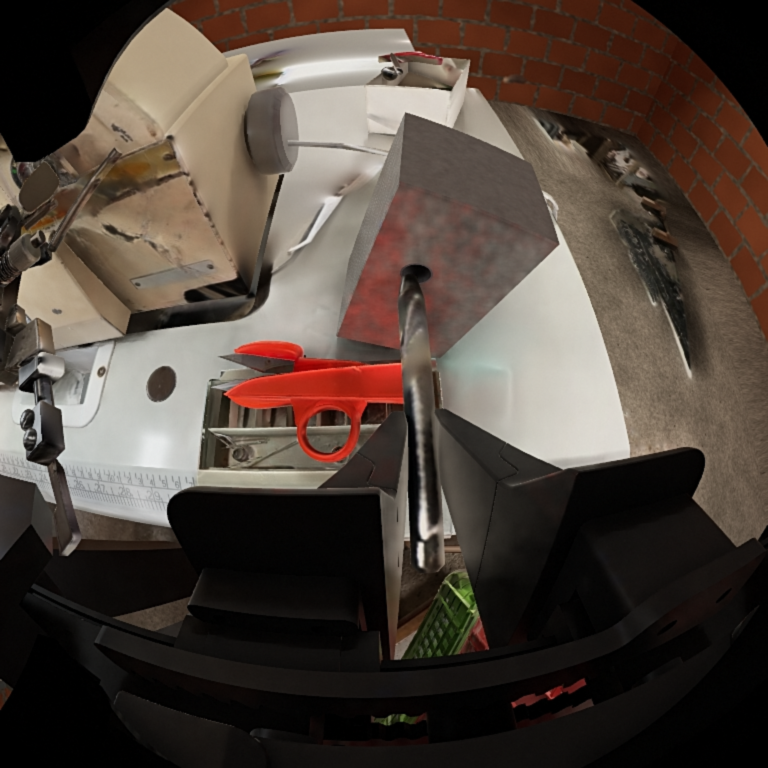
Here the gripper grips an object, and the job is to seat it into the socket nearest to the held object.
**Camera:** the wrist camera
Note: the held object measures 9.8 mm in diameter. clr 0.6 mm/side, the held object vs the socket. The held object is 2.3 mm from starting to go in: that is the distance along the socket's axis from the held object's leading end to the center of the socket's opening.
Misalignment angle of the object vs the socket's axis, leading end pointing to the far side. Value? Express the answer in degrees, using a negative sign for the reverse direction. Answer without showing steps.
-0.9
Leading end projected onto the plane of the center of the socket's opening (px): x=409, y=274
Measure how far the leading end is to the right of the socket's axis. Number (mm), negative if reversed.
-2.7
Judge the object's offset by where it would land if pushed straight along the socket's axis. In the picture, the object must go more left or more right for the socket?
More right
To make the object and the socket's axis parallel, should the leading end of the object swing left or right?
Right
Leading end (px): x=409, y=279
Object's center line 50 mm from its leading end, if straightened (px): x=402, y=405
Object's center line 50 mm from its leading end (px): x=419, y=406
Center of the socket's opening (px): x=416, y=274
